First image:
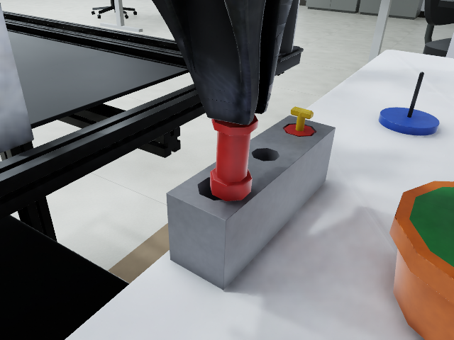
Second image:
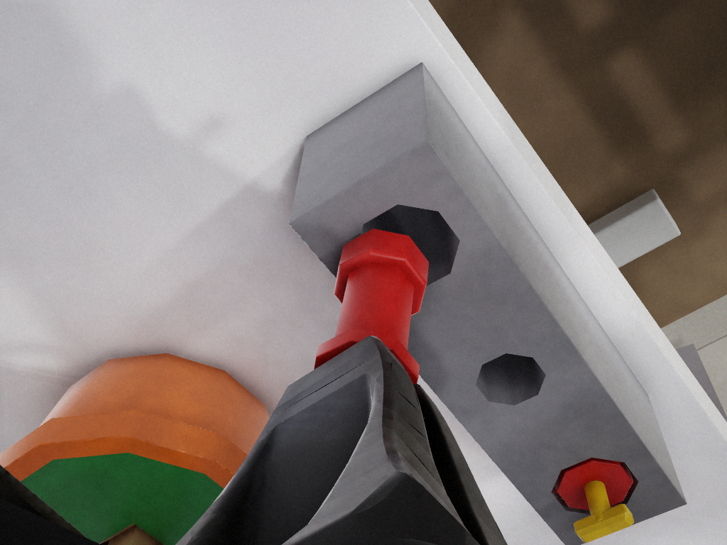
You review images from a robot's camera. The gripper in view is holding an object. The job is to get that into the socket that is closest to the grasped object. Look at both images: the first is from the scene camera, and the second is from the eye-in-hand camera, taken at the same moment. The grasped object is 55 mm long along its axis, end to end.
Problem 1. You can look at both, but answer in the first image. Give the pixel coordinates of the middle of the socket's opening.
(219, 187)

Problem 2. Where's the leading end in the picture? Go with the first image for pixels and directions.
(230, 189)

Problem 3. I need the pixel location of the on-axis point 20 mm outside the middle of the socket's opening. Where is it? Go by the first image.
(220, 152)

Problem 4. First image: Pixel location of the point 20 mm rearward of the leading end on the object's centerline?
(232, 155)

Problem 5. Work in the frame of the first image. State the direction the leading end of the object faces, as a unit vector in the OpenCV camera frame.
[-0.05, 0.82, 0.57]

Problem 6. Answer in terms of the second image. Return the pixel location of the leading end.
(383, 265)

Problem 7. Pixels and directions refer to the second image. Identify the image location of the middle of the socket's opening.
(407, 249)

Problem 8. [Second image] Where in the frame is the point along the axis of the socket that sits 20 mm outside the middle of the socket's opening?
(409, 302)

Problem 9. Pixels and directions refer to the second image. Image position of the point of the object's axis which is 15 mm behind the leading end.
(376, 304)

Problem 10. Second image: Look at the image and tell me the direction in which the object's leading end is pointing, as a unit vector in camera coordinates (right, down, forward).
[0.11, -0.55, 0.83]

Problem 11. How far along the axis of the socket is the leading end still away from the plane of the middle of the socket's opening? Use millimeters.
1 mm

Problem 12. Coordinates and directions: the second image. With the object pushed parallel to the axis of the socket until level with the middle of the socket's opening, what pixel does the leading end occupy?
(383, 262)

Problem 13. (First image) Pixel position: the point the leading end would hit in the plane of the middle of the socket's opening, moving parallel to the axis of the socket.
(230, 192)

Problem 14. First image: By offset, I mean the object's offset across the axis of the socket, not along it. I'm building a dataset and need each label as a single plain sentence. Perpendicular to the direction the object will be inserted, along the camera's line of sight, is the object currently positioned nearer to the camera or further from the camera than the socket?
It is positioned nearer to the camera.

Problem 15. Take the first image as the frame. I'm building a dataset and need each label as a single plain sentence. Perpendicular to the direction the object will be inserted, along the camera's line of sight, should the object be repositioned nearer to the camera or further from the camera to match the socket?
It should be repositioned further from the camera.

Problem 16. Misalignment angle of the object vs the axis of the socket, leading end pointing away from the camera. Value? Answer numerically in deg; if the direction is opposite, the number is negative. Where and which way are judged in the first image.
5

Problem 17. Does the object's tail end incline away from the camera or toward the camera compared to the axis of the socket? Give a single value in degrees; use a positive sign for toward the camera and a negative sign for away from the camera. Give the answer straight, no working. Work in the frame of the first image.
5

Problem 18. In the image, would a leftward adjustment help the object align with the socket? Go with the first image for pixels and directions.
Yes

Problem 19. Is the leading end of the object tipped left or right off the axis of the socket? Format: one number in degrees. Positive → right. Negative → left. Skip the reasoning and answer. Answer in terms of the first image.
-1
